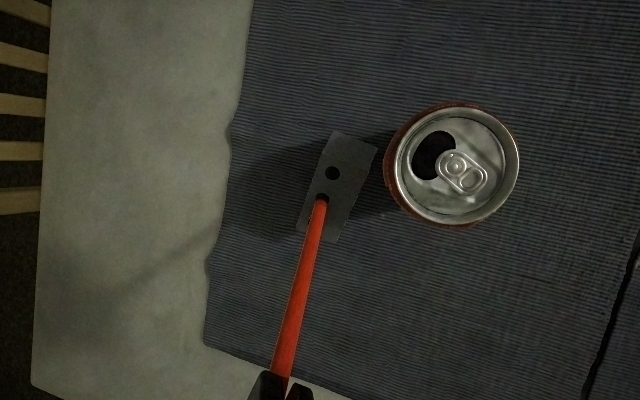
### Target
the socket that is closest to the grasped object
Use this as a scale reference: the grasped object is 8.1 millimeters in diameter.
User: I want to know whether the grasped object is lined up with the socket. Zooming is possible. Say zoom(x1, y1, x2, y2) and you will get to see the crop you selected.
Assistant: zoom(280, 160, 380, 260)
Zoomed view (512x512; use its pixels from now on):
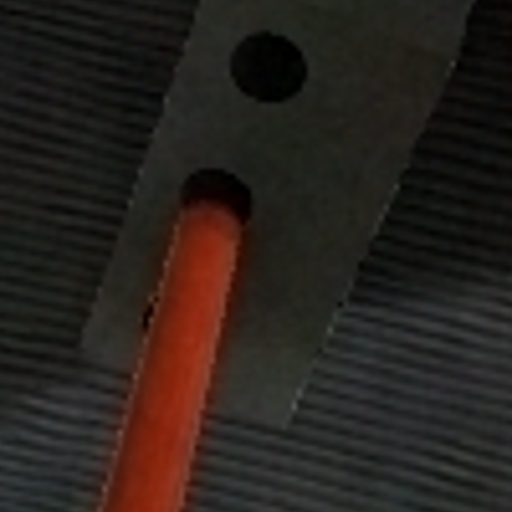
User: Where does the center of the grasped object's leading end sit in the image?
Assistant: (210, 224)
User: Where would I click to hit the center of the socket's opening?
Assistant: (216, 200)
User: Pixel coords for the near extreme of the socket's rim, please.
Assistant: (228, 171)
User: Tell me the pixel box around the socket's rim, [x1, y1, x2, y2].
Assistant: [179, 168, 252, 231]
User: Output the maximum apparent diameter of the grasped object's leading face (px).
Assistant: 64 px
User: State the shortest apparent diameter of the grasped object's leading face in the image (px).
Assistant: 51 px
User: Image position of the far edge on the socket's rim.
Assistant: (204, 228)
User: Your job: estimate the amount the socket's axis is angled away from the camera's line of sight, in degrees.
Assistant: 35°
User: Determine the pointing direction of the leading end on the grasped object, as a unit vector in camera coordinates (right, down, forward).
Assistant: [0.14, -0.57, 0.81]
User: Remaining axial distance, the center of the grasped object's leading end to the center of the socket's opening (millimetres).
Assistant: 10 mm
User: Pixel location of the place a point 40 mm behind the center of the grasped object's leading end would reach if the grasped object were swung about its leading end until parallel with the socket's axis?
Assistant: (127, 423)
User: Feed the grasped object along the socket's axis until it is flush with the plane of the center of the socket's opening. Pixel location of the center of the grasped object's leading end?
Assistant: (226, 185)
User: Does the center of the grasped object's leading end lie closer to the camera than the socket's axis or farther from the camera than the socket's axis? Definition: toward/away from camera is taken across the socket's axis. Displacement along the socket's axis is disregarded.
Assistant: closer
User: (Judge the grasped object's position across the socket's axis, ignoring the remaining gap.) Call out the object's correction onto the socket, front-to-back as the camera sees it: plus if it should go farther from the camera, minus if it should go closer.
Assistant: +3 mm
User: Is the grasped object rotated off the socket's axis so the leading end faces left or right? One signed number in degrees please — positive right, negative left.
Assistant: -5
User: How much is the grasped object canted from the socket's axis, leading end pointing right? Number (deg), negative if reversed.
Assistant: -5
